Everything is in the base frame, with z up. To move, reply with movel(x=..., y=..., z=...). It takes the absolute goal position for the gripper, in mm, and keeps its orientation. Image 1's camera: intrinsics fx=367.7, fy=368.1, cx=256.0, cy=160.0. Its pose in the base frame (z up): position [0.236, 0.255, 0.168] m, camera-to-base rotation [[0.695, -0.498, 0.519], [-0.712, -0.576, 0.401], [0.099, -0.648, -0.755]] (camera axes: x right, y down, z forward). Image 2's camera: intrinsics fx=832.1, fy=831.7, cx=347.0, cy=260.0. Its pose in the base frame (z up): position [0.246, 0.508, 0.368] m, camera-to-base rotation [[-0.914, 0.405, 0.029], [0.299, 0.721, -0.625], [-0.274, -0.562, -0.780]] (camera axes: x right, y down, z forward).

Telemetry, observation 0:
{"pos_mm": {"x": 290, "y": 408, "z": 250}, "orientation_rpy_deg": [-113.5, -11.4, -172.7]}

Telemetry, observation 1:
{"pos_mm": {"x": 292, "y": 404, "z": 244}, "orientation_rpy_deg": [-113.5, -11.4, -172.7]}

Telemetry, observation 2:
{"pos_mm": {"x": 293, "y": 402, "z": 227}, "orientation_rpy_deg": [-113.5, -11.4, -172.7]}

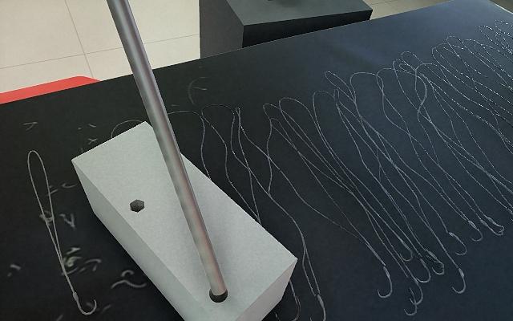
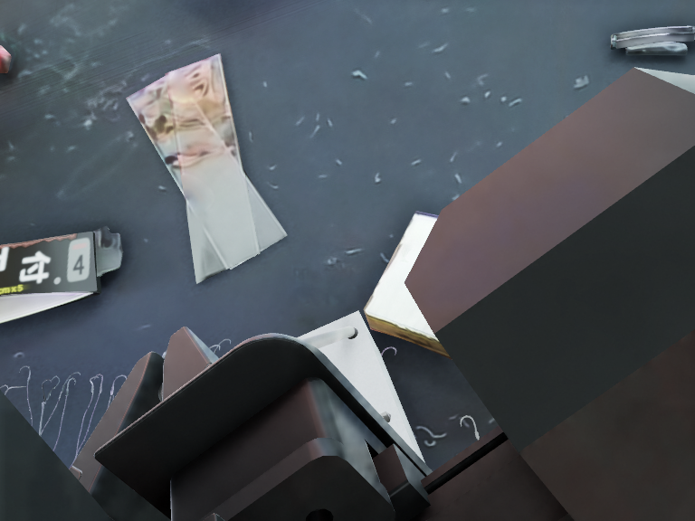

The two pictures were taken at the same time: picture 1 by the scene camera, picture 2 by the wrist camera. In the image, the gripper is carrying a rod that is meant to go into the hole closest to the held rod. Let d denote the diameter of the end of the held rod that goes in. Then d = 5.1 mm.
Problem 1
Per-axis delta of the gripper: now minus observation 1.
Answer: {"x": 1, "y": -2, "z": -17}
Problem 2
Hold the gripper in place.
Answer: movel(x=293, y=402, z=227)
